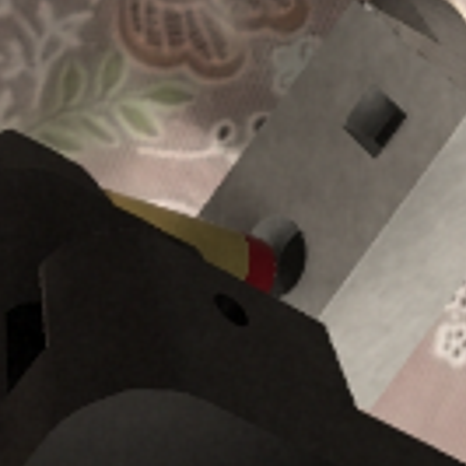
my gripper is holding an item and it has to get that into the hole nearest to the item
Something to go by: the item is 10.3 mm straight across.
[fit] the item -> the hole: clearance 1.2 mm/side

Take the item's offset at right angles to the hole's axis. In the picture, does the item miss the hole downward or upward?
It misses downward in the picture.
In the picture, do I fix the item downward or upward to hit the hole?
Fix it upward in the picture.
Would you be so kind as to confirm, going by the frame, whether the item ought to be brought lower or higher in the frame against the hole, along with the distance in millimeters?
Higher, 3.1 mm
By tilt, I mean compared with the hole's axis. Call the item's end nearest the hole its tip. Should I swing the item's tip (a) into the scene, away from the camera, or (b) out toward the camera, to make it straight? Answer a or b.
a
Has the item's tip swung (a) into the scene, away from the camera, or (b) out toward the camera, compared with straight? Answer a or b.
b
